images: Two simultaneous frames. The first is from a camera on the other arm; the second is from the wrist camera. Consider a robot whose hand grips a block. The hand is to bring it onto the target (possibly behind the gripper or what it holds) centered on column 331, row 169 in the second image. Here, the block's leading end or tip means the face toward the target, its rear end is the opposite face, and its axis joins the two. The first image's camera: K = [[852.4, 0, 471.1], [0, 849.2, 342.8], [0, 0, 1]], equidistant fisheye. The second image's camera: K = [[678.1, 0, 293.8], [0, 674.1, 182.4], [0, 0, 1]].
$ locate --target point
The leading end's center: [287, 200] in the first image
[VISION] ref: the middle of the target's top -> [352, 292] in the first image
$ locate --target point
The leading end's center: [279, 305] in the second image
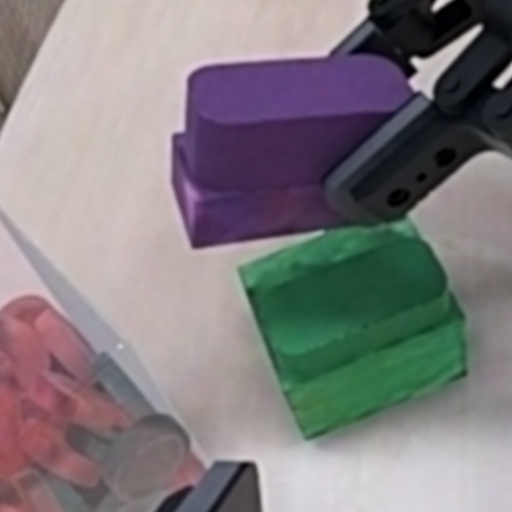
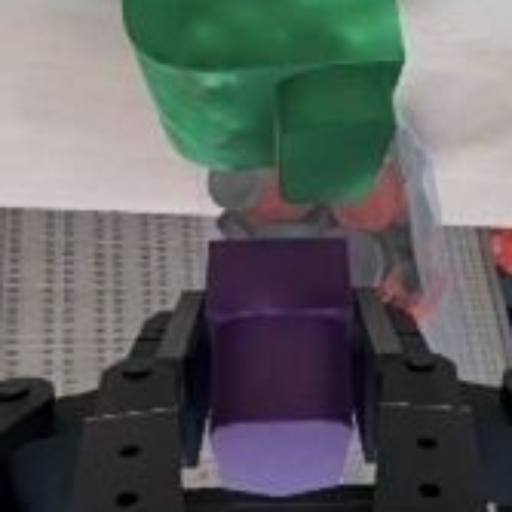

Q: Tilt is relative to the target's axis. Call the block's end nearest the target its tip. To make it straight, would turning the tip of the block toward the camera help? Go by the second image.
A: Yes
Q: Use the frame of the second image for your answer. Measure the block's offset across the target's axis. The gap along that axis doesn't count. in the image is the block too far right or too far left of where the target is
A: too far left
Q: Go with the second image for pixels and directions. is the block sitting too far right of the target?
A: no
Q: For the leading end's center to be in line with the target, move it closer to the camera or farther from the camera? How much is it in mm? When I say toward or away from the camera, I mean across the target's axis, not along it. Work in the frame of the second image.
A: 8.6 mm closer
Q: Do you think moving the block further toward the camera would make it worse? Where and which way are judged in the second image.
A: No
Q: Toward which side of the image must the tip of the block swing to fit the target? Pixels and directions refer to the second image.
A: Left
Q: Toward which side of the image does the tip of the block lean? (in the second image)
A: Right
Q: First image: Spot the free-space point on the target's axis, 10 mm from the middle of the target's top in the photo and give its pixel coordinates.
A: [348, 273]
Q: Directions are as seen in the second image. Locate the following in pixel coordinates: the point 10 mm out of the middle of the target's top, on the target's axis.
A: [336, 206]
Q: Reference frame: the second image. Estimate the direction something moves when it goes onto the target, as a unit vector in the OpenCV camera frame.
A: [-0.10, -0.94, 0.33]
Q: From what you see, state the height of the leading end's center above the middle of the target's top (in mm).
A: 31.9
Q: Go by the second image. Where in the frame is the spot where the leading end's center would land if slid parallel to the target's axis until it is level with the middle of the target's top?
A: [267, 187]
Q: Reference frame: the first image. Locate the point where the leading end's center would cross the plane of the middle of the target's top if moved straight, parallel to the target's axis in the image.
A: [305, 264]
